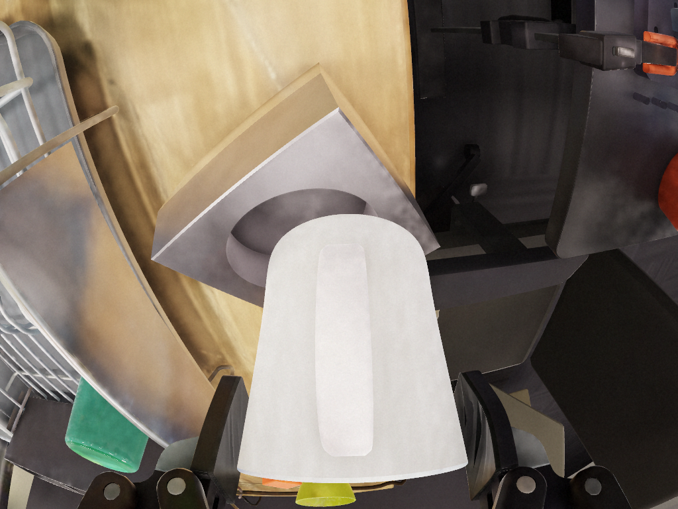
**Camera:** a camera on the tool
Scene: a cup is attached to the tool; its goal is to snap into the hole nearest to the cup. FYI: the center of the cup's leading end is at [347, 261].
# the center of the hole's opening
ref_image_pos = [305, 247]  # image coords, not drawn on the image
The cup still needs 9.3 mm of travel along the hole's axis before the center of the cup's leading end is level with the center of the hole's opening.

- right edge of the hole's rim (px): [380, 227]
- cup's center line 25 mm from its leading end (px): [348, 315]
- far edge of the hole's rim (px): [318, 285]
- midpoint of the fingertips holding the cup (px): [352, 382]
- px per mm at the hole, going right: 2.3
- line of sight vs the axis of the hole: 53 degrees
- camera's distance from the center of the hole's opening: 14.0 cm
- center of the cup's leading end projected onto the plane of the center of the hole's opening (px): [341, 244]
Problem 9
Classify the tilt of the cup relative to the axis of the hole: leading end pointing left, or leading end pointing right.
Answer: right
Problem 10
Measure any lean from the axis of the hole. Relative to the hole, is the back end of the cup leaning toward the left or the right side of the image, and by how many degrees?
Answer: Toward the left side, 13 degrees
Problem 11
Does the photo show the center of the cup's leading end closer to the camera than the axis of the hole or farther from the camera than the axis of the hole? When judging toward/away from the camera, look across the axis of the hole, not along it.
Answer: farther
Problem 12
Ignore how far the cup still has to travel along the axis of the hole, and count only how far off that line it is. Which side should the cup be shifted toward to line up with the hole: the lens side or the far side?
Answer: the lens side
